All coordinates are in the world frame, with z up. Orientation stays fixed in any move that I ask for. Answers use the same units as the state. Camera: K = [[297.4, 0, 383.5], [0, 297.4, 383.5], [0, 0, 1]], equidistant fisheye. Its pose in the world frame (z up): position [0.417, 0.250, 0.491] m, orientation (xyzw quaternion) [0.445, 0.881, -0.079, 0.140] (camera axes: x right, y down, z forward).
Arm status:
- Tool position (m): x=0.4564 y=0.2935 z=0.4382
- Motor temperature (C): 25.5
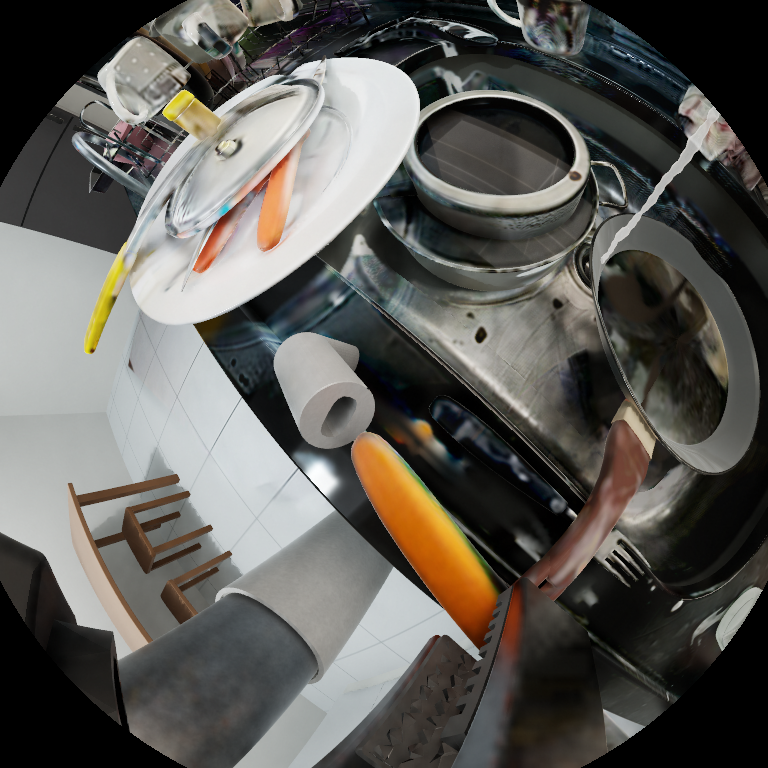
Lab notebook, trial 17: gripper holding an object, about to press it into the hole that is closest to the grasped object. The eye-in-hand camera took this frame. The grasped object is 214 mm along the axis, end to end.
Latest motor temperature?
25.5 C
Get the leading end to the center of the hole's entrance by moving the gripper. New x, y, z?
x=0.4552 y=0.2818 z=0.4377
